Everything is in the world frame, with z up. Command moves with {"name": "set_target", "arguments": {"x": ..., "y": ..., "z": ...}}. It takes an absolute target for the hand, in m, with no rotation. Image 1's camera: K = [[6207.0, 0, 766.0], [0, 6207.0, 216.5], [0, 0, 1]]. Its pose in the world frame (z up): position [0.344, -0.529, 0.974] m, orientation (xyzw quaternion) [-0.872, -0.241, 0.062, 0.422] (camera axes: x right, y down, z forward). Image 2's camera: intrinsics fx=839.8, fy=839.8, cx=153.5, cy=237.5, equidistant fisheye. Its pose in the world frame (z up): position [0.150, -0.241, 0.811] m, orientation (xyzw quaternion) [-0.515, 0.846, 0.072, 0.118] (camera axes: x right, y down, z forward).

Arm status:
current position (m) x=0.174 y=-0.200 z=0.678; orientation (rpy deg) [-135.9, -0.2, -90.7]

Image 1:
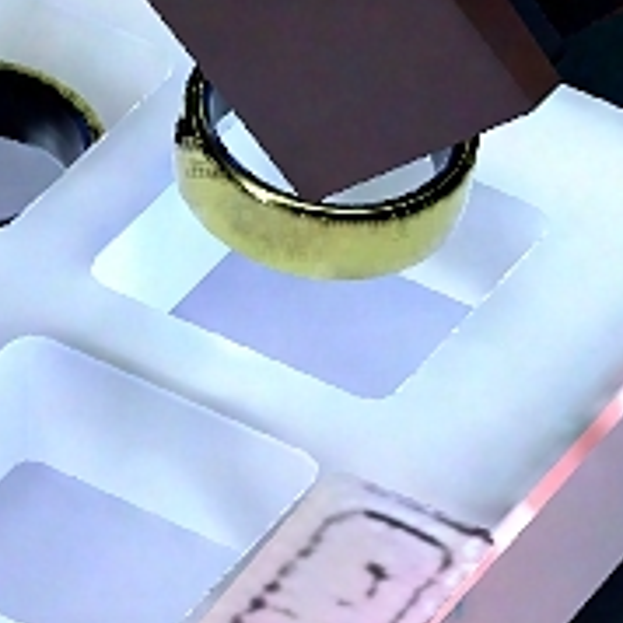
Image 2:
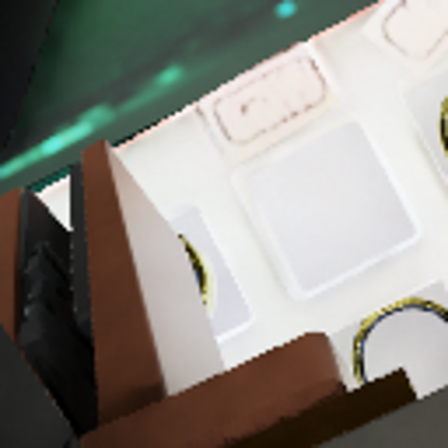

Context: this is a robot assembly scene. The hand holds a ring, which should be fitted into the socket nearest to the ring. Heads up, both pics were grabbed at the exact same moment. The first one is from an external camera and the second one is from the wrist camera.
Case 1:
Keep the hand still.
{"name": "set_target", "arguments": {"x": 0.174, "y": -0.200, "z": 0.678}}
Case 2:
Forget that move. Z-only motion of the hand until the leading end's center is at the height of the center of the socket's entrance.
{"name": "set_target", "arguments": {"x": 0.174, "y": -0.200, "z": 0.671}}
